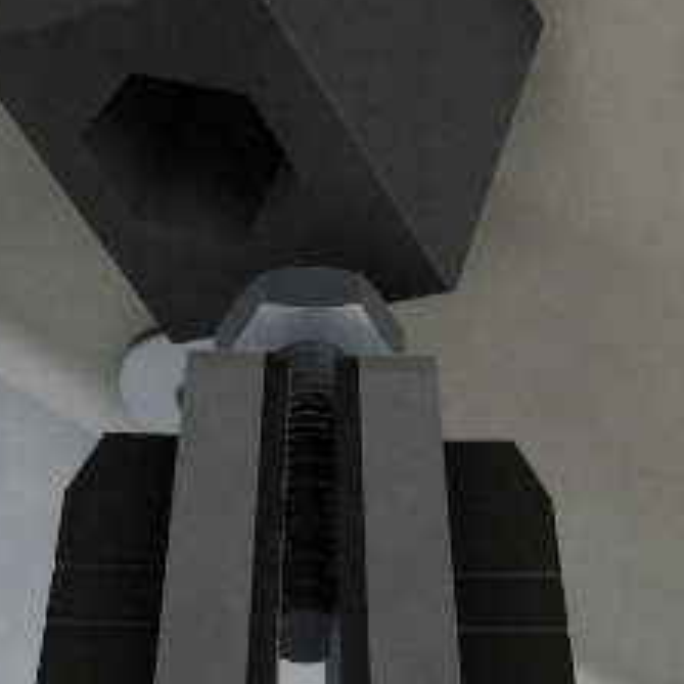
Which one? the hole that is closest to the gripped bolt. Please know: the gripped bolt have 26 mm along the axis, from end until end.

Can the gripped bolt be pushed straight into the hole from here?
Not yet. Tilt the gripped bolt's tail end 14° left and 9° to the far side, pivoting on its leading end. Shift the gripped bolt 12.9 mm left. Then push it straight in.
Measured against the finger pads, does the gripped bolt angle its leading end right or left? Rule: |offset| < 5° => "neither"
neither
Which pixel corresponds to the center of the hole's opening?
(190, 158)
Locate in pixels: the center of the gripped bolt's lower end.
(310, 327)
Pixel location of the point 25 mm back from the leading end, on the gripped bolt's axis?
(306, 617)
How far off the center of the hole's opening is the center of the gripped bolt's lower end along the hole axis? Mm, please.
9.8 mm
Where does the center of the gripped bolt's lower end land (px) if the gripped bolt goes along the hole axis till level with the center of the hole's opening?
(348, 231)
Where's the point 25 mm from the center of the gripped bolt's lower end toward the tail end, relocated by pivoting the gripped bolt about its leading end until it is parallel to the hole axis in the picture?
(195, 621)
